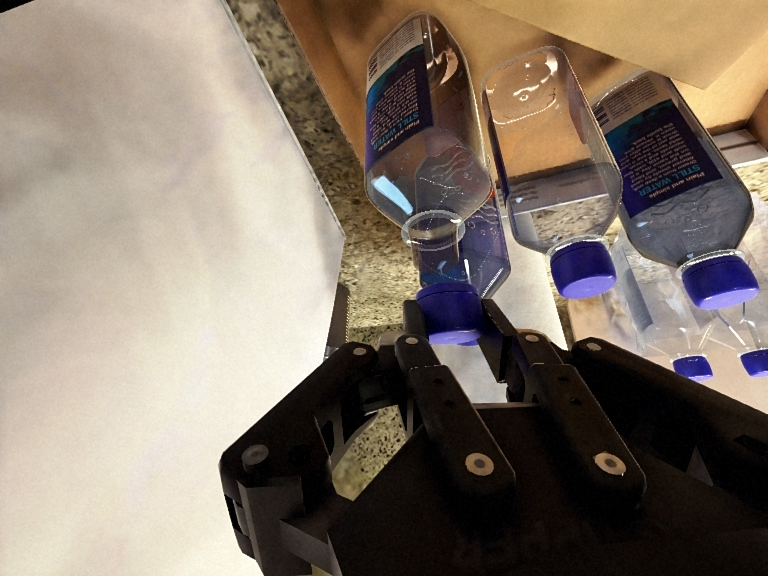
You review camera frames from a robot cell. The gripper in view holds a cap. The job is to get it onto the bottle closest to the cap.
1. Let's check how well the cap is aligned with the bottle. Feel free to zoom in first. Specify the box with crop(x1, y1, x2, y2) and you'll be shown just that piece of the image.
crop(340, 200, 510, 370)
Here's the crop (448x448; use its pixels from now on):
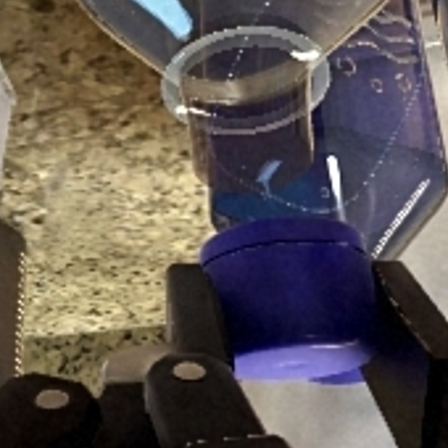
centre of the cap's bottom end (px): (279, 245)
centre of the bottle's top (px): (252, 163)
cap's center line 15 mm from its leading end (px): (288, 326)
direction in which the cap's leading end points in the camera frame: [-0.03, -0.93, 0.36]
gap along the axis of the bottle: 18.1 mm
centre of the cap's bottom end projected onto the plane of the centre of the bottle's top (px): (270, 160)
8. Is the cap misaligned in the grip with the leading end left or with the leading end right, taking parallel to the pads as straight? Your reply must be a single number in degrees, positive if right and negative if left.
-0.9
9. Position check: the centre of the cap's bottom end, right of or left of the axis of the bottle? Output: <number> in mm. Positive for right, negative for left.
3.3
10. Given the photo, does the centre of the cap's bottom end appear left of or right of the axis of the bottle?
right
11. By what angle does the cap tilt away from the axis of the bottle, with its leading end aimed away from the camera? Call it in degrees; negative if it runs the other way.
-7.8
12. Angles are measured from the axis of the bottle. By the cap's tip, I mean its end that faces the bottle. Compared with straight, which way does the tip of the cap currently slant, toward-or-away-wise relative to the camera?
Toward the camera
